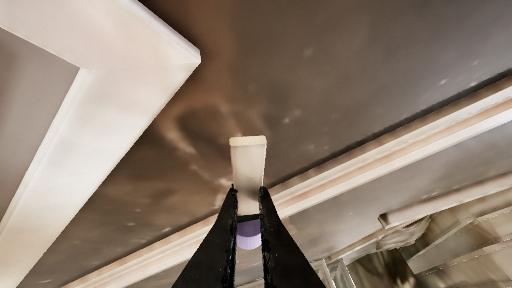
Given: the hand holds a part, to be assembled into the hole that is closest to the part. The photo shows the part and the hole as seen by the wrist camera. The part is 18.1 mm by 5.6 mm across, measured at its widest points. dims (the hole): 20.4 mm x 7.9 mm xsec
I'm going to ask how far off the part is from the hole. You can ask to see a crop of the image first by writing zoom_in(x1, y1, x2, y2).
zoom_in(200, 150, 300, 250)
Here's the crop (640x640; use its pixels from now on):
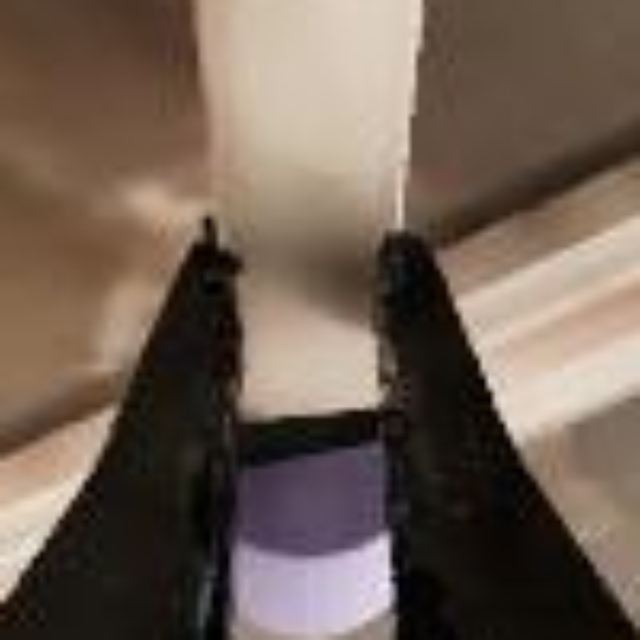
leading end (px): [307, 392]
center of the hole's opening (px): [310, 421]
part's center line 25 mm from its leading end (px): [307, 292]
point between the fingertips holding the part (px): [308, 253]
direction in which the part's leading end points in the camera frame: [-0.03, 0.67, 0.74]
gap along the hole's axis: 8.0 mm
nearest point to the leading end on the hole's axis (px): [310, 394]
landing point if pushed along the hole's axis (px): [307, 419]

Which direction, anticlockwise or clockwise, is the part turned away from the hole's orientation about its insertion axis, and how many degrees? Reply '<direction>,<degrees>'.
clockwise,6

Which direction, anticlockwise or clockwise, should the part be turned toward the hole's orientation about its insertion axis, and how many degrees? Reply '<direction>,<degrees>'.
anticlockwise,6

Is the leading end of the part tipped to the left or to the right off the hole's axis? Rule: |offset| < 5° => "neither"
neither

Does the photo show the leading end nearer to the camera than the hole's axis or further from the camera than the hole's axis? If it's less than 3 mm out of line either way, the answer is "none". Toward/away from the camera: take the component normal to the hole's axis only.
none
